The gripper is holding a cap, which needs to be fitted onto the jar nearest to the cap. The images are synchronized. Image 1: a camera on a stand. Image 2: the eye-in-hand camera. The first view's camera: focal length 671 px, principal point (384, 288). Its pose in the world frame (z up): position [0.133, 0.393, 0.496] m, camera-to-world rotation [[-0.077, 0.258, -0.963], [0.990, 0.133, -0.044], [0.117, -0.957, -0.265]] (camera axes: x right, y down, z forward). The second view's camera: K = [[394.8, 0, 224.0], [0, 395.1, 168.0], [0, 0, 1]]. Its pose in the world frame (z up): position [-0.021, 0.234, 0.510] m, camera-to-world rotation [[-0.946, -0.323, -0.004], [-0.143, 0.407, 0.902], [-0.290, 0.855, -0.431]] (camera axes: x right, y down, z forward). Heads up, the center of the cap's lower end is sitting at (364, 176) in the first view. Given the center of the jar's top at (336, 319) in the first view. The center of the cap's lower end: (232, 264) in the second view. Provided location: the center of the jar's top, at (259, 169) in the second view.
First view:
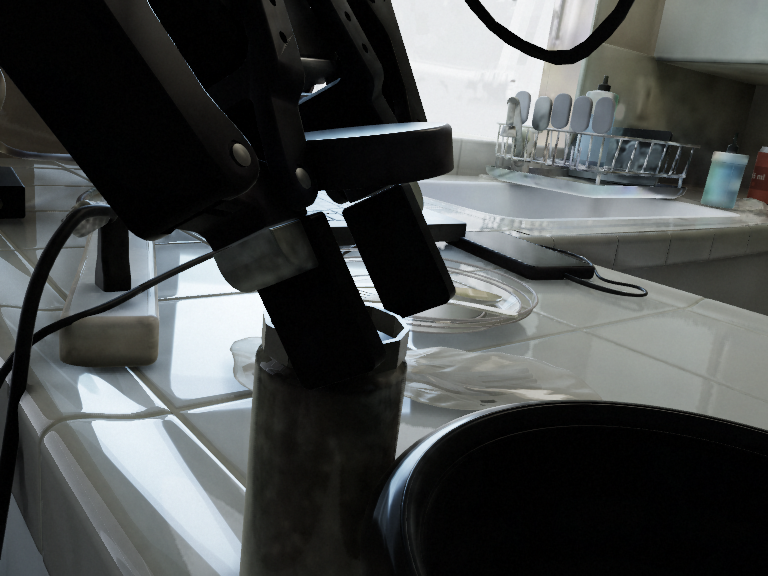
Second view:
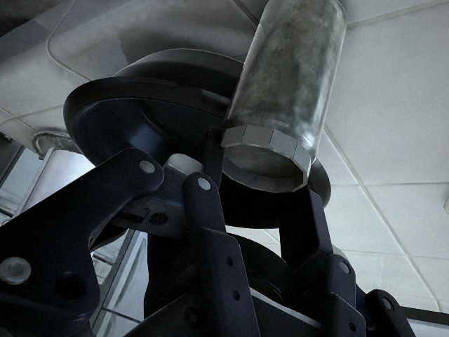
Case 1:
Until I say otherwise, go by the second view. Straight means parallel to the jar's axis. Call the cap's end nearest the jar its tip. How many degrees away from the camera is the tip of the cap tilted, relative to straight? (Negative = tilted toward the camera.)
12°

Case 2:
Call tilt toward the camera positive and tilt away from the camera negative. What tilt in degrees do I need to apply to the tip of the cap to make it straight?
+12°

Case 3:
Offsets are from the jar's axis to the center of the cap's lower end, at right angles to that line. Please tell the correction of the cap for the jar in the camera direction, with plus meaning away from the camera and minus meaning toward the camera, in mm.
-3.0 mm

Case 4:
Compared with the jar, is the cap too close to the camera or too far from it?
Too far
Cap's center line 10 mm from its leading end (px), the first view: (360, 135)
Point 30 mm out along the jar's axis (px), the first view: (348, 207)
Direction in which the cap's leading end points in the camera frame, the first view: [0.09, 0.95, 0.28]
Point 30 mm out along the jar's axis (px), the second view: (238, 240)
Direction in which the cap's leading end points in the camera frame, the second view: [0.29, -0.74, 0.60]
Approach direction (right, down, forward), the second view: [0.29, -0.85, 0.43]
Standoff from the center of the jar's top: 38.2 mm
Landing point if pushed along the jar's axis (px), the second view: (258, 173)
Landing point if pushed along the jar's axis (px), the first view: (348, 320)
